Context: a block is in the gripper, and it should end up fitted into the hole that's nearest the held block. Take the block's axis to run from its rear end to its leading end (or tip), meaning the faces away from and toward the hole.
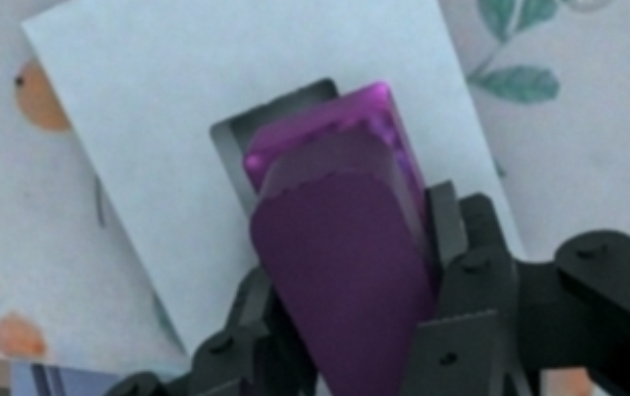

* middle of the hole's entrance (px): (318, 220)
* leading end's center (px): (369, 224)
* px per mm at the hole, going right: 3.8
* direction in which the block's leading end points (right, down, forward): [0.02, -0.51, 0.86]
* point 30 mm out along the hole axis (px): (305, 249)

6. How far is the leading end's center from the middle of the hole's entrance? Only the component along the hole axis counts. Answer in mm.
Hard to tell when looking along the axis: probably 10 to 30 mm. A side view would help.
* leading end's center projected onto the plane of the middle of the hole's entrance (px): (370, 212)
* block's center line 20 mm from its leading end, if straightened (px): (366, 244)

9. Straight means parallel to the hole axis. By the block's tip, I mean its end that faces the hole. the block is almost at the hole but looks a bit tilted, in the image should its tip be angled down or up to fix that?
its tip should be angled down.

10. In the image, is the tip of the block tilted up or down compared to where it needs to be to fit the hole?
up

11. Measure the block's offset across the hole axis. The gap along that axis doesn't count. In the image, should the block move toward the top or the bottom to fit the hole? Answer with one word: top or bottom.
bottom

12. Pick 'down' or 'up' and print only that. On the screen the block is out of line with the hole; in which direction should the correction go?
down
